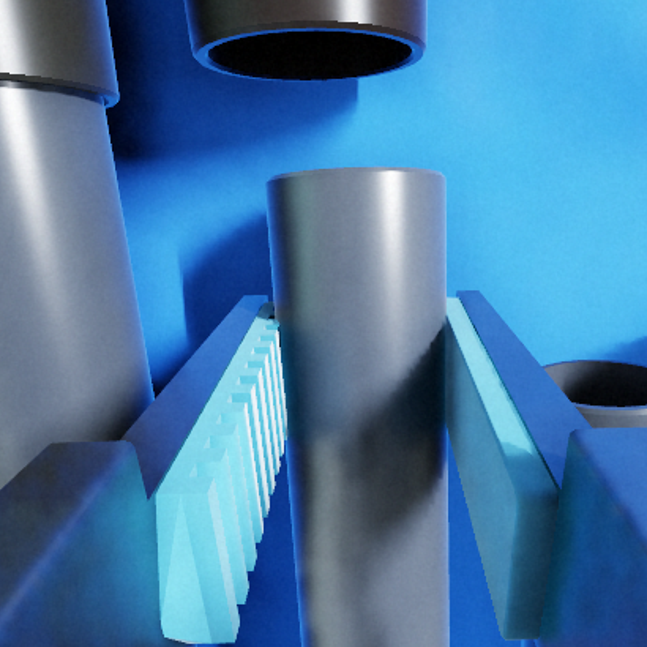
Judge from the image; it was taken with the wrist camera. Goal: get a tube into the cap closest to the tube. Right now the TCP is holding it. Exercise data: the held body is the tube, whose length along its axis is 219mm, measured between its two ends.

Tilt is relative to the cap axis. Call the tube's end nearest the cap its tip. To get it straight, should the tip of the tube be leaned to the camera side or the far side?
Lean it 4° to the camera side.
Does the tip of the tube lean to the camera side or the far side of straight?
It leans to the far side, by 4°.
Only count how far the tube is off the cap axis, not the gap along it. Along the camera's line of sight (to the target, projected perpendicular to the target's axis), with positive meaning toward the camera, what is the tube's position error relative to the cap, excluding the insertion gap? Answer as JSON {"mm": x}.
{"mm": -2}
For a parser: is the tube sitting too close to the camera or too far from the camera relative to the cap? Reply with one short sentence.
It is too far from the camera.
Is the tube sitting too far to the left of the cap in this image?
No
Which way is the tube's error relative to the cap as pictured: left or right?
Right
